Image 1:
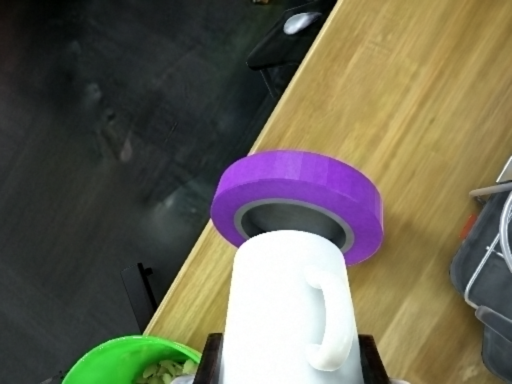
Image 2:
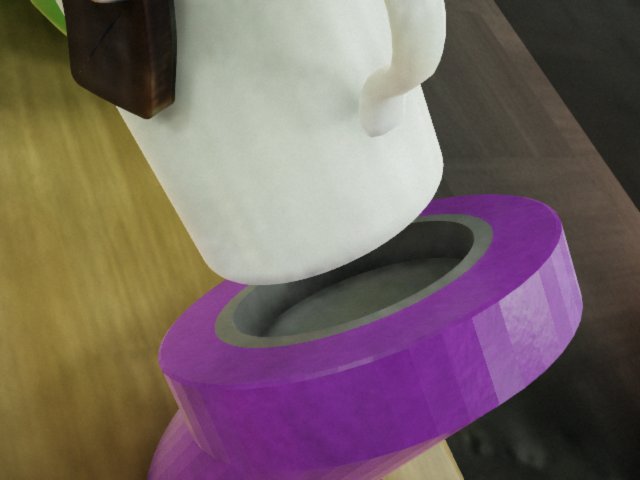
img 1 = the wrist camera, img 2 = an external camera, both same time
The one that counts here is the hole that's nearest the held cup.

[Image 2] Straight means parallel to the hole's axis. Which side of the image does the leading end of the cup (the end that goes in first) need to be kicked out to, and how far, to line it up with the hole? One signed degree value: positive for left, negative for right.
3°
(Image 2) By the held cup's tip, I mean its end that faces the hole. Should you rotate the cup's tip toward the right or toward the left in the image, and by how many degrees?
Toward the left, 3°
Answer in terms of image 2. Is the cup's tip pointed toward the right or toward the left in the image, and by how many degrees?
Toward the right, 3°
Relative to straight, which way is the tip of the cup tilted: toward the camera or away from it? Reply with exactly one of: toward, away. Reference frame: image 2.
away
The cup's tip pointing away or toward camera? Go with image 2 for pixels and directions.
away
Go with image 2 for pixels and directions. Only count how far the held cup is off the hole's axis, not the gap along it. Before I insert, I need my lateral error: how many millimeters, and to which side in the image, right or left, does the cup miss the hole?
0.7 mm, left
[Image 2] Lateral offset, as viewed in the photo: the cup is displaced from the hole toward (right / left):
Left
